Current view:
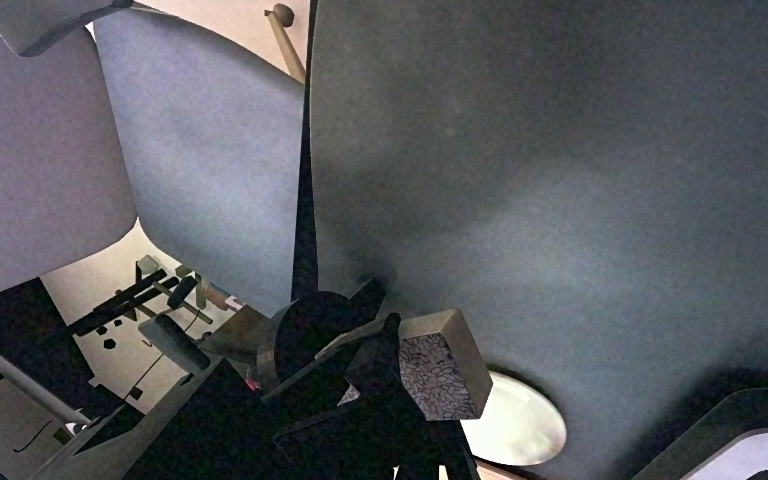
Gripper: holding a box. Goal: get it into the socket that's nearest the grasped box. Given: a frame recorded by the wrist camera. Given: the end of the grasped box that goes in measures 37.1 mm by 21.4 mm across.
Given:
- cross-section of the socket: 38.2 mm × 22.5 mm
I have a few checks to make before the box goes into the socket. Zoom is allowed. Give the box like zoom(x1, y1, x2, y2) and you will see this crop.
zoom(220, 200, 490, 470)
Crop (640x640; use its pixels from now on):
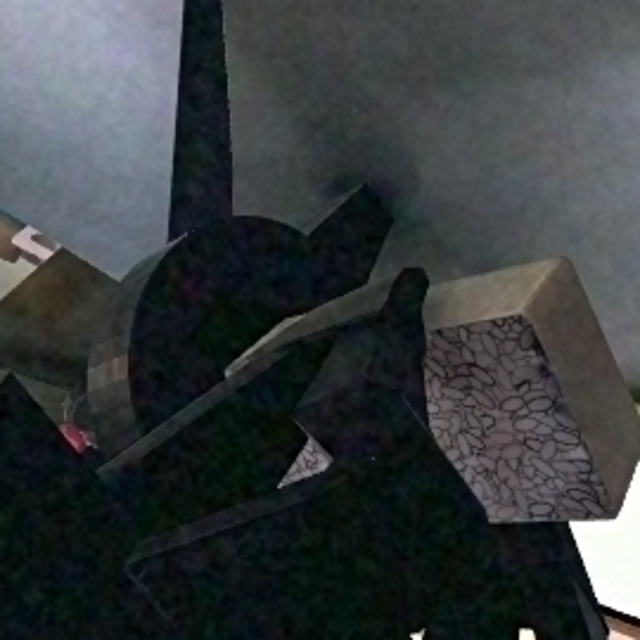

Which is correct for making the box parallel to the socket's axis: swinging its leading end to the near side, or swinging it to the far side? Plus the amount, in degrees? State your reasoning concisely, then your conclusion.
If it were straight, the box would be seen about 38° from end-on
It's seen about 44° from end-on
Its rear end leans 44 - 38 = 6° to the far side, so its leading end points to the near side
Final answer: 6° to the far side

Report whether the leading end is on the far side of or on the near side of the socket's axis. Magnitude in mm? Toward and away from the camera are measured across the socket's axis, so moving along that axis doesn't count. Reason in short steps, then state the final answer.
Leading end at (288, 418), socket at (270, 360)
Gap along the axis ≈ 8.5 mm
Pushed straight in, it lands at (265, 424)
Its miss has a component of 17.1 px to the near side
Scale that way ≈ 3.56 px/mm
Offset = 17.1 / 3.56 = 4.8 mm
Final answer: 4.8 mm to the near side

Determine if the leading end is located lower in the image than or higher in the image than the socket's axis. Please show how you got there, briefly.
Leading end at (288, 418), socket at (270, 360)
Gap along the axis ≈ 8.5 mm
Pushed straight in, it lands at (265, 424)
Its miss has a component of 60.0 px toward the bottom of the picture
Scale that way ≈ 4.57 px/mm
Offset = 60.0 / 4.57 = 13.1 mm
Final answer: Lower

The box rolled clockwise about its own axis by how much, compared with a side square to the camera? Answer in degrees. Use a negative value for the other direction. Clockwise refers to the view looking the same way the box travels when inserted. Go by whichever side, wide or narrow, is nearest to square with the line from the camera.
-29

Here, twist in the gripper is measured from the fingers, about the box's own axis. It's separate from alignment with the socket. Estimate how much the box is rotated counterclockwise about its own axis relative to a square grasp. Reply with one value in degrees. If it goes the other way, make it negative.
-14

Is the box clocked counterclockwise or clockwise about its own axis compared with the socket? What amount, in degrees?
14° clockwise

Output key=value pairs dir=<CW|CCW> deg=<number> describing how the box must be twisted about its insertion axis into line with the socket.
dir=CCW deg=14

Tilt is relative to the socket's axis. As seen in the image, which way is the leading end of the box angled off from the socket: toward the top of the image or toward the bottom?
top

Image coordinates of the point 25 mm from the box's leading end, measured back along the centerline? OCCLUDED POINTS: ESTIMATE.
(375, 407)

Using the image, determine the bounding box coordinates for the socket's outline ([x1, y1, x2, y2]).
[188, 269, 341, 457]

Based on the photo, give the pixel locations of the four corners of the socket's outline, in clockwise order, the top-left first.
(244, 269), (341, 382), (297, 457), (188, 336)

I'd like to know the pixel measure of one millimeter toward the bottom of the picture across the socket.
4.4

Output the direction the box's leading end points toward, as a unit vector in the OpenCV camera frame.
[-0.77, 0.31, 0.56]

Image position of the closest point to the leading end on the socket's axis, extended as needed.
(292, 353)

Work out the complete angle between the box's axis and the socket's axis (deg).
7
